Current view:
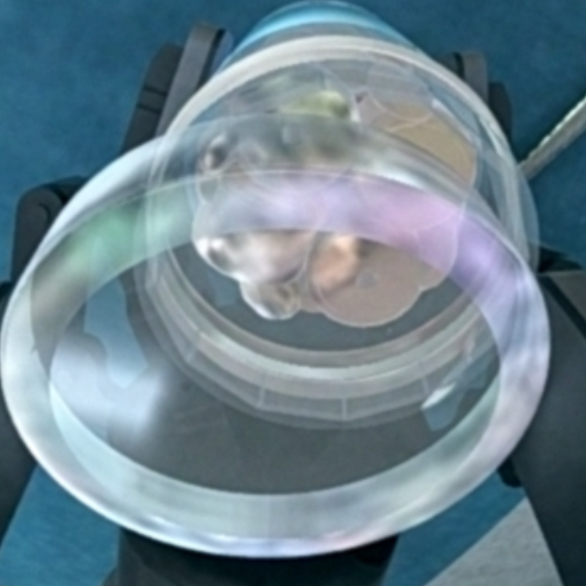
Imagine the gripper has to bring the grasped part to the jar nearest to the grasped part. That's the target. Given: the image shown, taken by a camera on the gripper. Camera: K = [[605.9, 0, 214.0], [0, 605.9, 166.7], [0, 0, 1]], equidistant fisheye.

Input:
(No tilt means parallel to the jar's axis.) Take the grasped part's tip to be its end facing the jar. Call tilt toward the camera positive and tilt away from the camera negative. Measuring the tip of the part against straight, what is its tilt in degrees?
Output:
+4°
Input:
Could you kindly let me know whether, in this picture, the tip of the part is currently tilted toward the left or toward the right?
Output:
The tip is tilted toward the left.
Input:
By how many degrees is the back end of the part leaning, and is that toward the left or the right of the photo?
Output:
5°, toward the right.
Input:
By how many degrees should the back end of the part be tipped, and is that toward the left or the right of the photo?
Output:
5°, toward the left.
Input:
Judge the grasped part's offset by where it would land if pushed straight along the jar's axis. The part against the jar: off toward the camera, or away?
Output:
away
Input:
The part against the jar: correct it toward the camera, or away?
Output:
toward the camera
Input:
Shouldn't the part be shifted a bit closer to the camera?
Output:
Yes
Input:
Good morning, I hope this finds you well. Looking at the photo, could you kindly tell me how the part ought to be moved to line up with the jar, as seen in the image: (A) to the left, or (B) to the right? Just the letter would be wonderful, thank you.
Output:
B
